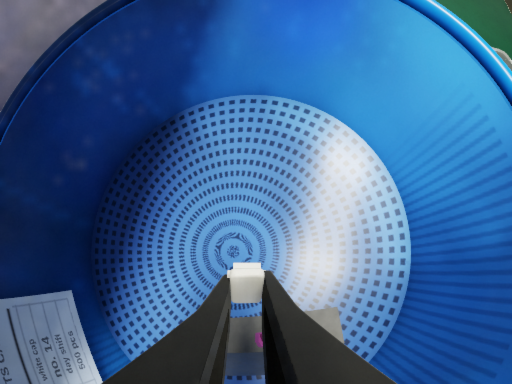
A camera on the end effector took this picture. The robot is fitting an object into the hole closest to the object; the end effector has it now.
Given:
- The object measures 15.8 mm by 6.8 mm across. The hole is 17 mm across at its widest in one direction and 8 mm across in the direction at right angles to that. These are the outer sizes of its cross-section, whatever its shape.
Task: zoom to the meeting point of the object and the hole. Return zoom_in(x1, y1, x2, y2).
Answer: zoom_in(200, 240, 340, 380)
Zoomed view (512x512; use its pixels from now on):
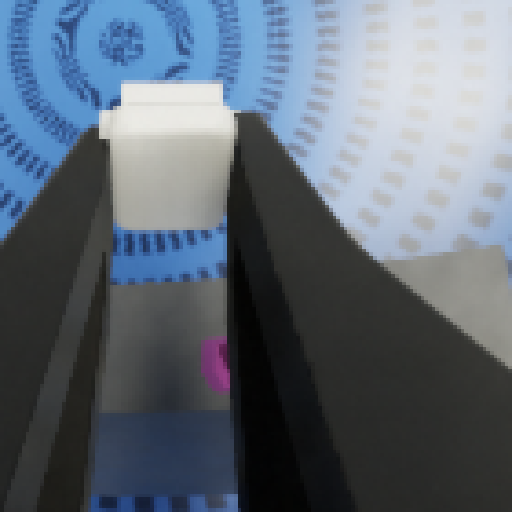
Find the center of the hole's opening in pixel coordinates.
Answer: (270, 361)
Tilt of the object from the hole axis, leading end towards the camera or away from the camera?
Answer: away
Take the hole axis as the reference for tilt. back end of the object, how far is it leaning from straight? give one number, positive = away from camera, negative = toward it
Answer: -12.6°
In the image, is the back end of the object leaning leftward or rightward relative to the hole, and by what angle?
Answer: Rightward, 11.2°
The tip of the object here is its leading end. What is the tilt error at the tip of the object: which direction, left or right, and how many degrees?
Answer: Left, 11.2°
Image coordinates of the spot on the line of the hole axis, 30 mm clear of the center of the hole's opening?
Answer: (234, 254)
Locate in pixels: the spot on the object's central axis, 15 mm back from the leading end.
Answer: (170, 148)
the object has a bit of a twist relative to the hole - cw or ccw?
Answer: ccw
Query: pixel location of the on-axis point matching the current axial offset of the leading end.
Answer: (226, 231)
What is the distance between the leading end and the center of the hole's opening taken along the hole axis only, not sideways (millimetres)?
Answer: 35.3
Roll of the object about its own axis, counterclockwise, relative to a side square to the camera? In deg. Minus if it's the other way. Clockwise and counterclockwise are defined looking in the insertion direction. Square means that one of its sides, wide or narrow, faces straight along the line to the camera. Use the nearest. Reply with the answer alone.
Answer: +3.2
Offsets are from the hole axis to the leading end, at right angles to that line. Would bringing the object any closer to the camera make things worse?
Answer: No
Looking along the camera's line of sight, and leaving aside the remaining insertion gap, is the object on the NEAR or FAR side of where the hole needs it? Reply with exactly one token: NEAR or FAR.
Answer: FAR
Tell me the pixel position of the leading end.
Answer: (168, 210)
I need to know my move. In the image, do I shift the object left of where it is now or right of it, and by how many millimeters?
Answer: Right of it, 5.9 mm
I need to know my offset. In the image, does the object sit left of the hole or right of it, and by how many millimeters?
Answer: Left of it, 5.9 mm
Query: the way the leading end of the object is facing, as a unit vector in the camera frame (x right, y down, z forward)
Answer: [-0.05, 0.78, 0.62]
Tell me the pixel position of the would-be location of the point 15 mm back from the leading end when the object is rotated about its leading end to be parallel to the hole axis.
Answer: (138, 134)
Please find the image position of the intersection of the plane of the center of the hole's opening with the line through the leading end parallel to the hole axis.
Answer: (221, 342)
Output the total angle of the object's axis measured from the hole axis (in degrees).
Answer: 16.8
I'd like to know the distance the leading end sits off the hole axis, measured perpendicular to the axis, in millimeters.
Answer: 8.5
